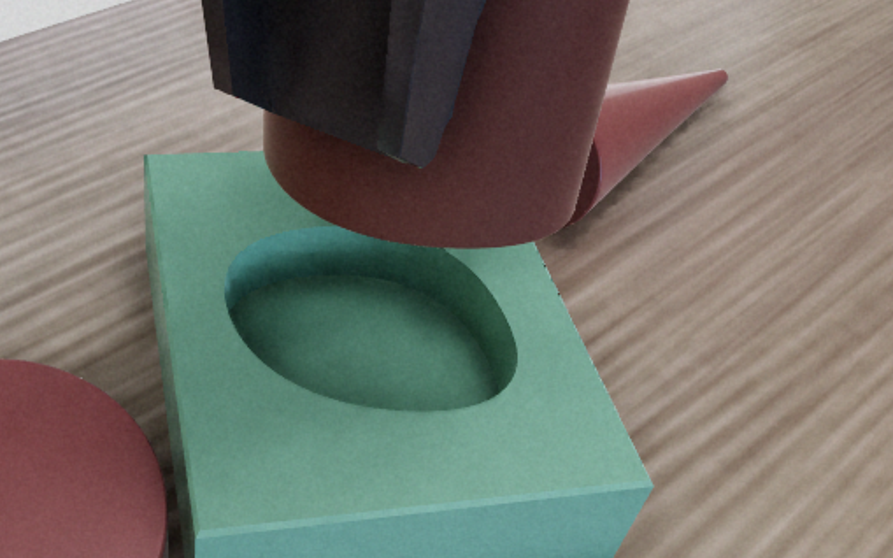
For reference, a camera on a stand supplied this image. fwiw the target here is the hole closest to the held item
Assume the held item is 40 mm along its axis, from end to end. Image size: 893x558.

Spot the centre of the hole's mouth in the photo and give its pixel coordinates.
(368, 312)
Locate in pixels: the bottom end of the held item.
(414, 171)
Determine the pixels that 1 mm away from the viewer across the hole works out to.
5.1
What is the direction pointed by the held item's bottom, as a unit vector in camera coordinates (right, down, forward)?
[-0.06, 0.71, 0.70]
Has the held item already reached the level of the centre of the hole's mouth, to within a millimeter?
no
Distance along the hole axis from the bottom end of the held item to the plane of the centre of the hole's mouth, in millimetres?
21 mm
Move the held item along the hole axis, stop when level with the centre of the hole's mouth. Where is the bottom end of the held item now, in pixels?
(389, 286)
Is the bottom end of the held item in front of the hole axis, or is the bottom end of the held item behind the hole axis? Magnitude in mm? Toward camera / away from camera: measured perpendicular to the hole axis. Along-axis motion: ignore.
behind, 6 mm
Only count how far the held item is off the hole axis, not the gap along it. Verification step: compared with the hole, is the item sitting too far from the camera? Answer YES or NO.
YES
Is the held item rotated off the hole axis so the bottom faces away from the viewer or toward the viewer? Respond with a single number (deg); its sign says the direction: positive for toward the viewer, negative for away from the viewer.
+1
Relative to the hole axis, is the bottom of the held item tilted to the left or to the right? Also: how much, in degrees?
right, 3°
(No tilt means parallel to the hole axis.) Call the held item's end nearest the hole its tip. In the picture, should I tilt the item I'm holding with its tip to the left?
Yes
